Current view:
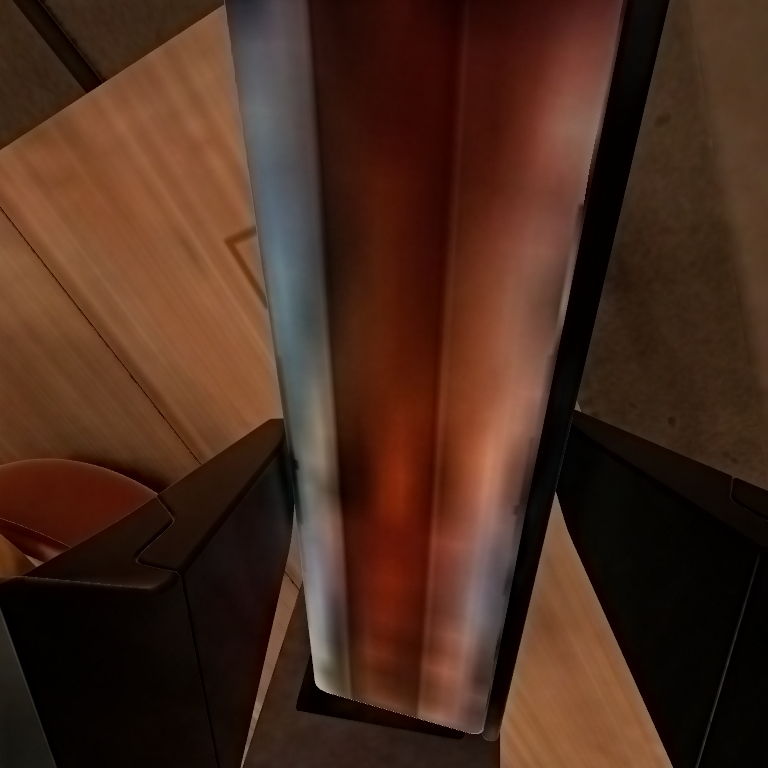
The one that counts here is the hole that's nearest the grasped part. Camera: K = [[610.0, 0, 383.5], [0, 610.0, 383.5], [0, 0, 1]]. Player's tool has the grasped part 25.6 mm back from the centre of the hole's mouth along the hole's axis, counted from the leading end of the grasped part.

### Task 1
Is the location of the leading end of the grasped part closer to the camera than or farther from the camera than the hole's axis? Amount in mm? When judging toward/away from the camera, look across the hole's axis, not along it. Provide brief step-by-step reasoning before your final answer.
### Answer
Leading end at (430, 611), hole at (394, 625)
Gap along the axis ≈ 25.6 mm
Pushed straight in, it lands at (423, 668)
Its miss has a component of 39.2 px closer to the camera
Scale that way ≈ 3.35 px/mm
Offset = 39.2 / 3.35 = 11.7 mm
So: Closer, 11.7 mm
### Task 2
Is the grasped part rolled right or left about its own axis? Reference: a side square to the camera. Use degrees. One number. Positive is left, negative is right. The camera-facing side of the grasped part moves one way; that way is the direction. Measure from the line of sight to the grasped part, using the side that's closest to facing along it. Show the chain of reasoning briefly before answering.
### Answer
Across its leading end, its midline runs from (354, 592) to (511, 631)
Square to the camera, that would run from (351, 603) to (512, 620)
So it's rolled about 9° left
So: 9
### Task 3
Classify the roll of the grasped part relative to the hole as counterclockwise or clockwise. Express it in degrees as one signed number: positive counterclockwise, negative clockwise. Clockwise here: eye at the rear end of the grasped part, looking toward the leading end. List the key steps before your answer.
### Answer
Across its leading end, its midline runs from (354, 592) to (511, 631)
Matched to the hole, that would run from (351, 600) to (512, 623)
So it's rolled about 7° clockwise
So: -7
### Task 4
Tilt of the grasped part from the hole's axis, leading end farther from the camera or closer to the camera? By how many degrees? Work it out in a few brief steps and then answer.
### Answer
If it were straight, the grasped part would be seen about 35° from end-on
It's seen about 34° from end-on
Its rear end leans 35 - 34 = 1° closer to the camera, so its leading end points farther from the camera
So: Farther, 1°
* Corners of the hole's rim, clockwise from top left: (342, 539), (473, 558), (464, 740), (294, 710)
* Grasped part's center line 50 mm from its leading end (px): (441, 461)
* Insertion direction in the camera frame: [-0.03, 0.81, 0.58]
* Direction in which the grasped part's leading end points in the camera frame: [0.00, 0.81, 0.59]
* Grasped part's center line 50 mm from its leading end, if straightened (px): (448, 459)
